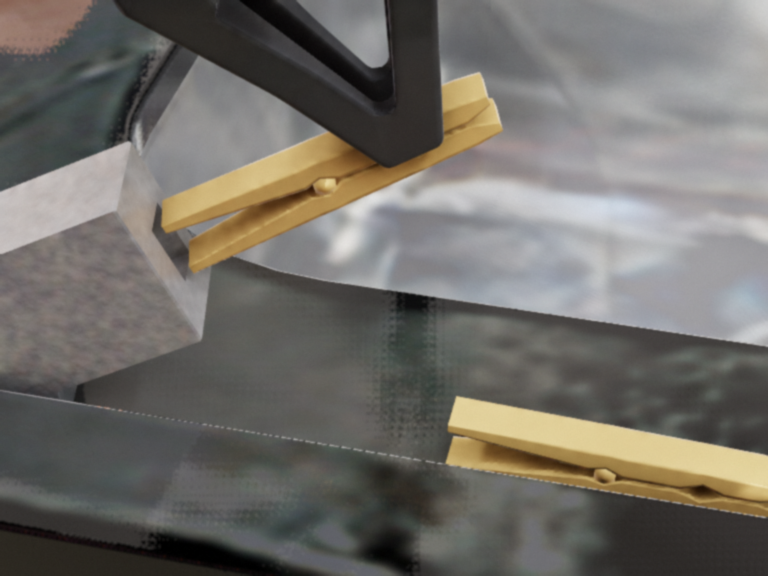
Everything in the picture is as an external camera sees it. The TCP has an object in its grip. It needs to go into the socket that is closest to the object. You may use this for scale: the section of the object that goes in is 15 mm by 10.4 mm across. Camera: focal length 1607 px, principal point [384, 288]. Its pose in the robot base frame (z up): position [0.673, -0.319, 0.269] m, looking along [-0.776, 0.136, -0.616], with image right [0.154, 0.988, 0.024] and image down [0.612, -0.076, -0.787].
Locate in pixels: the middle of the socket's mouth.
[171, 242]
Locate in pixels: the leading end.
[178, 237]
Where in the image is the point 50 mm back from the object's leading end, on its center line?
[375, 151]
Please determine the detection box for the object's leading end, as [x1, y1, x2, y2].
[161, 200, 193, 273]
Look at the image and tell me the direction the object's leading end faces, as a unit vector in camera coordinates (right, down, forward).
[-0.91, 0.38, 0.19]
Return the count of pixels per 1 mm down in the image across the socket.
4.4
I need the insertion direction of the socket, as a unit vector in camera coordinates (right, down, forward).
[-0.91, 0.32, 0.25]
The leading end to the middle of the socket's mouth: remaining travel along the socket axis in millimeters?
2 mm
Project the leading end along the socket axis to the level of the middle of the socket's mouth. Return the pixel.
[170, 239]
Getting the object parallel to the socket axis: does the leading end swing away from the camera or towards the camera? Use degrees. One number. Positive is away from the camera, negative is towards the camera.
4
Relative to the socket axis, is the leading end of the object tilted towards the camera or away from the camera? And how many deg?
towards, 4 degrees
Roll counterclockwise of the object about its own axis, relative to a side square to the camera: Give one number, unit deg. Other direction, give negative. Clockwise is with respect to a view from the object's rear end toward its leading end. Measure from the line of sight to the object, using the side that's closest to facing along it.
32
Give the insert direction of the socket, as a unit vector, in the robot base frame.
[-0.13, -0.89, -0.43]
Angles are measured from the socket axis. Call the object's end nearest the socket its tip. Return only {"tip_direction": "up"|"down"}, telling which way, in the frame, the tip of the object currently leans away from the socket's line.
{"tip_direction": "down"}
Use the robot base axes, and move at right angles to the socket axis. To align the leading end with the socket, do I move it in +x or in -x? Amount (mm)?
+x, 1 mm
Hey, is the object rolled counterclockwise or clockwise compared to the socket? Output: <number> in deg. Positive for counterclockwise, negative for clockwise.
1
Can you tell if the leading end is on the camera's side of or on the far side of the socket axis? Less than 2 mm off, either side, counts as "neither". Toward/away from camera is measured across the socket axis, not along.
neither
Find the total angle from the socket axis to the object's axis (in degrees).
5 degrees
